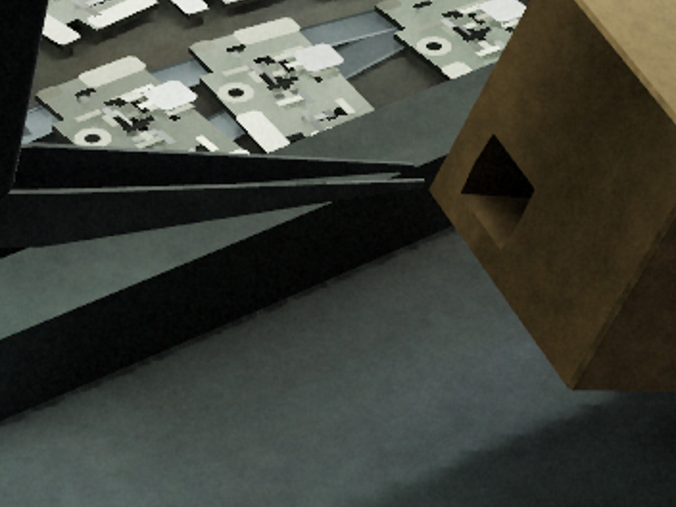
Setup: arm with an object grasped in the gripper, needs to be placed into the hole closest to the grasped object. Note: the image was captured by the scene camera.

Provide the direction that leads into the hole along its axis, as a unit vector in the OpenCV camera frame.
[0.82, 0.04, 0.57]
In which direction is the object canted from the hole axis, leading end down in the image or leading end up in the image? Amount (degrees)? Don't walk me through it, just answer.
up, 5°
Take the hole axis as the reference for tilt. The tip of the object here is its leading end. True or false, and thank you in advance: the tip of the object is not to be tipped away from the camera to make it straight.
False
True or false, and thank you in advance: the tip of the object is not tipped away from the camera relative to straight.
True
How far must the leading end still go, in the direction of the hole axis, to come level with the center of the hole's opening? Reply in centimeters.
1.3 cm
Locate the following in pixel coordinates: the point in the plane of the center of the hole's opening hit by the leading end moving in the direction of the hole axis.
[500, 180]
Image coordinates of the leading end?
[418, 174]
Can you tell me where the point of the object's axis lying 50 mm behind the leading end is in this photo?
[38, 193]
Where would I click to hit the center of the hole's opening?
[497, 191]
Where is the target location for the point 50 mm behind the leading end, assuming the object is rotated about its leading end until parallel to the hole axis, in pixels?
[53, 152]
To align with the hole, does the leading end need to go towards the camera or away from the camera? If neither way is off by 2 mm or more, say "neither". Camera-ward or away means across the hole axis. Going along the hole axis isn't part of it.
neither
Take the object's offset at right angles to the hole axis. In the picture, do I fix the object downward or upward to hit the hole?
Fix it downward in the picture.
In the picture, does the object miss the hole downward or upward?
It misses upward in the picture.
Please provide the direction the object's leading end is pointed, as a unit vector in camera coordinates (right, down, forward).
[0.86, -0.05, 0.51]
